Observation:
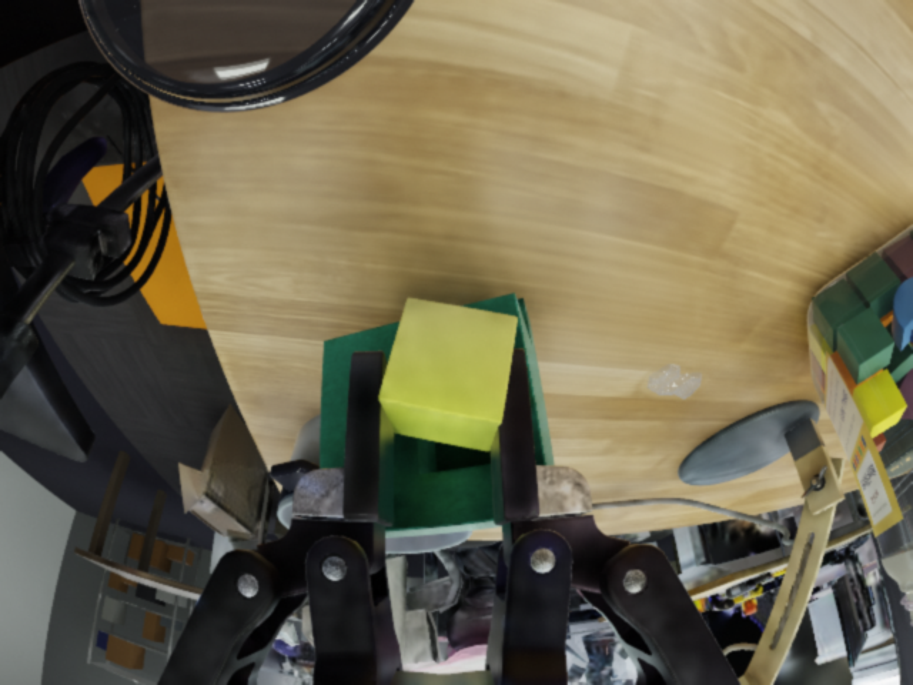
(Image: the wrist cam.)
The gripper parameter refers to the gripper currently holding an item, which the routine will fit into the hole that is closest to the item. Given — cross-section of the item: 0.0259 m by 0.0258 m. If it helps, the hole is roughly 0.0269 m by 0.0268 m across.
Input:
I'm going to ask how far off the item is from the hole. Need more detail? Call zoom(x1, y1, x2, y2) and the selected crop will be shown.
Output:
zoom(380, 290, 580, 490)
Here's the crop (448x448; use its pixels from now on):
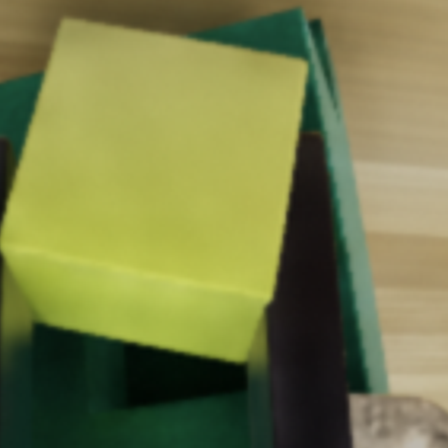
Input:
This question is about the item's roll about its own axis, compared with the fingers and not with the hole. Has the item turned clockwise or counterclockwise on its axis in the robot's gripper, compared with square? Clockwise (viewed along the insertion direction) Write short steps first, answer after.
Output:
Across its leading end, its midline runs from [54, 222] to [263, 262]
Square in the fingers, that would run from [51, 243] to [264, 240]
So it's rolled about 12° clockwise
=> clockwise
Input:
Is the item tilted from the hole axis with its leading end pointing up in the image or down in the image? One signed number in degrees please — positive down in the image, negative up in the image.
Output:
1
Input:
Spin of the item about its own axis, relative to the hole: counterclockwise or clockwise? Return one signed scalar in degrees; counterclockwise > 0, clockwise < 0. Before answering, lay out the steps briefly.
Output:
Across its leading end, its midline runs from [54, 222] to [263, 262]
Matched to the hole, that would run from [51, 250] to [263, 233]
So it's rolled about 17° clockwise
=> -17
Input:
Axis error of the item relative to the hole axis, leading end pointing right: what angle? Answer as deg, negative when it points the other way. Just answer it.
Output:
-18
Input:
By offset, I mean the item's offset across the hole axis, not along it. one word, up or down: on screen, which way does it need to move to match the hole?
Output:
down
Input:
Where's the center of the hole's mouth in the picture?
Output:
[180, 295]
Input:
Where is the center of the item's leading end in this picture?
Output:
[158, 242]
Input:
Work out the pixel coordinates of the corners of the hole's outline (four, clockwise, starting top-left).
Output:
[76, 218], [269, 177], [299, 381], [88, 414]
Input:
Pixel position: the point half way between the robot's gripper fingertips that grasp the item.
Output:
[132, 179]
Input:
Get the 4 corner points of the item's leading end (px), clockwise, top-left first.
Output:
[79, 129], [279, 166], [246, 365], [29, 321]
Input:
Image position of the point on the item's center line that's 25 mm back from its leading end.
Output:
[159, 153]
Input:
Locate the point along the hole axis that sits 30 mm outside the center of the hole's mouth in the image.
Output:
[93, 214]
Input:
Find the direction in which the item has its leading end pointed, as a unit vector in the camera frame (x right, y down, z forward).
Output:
[-0.02, 0.46, 0.89]
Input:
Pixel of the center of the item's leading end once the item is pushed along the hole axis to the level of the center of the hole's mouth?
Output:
[176, 261]
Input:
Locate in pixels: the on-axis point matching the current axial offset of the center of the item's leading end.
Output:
[162, 279]
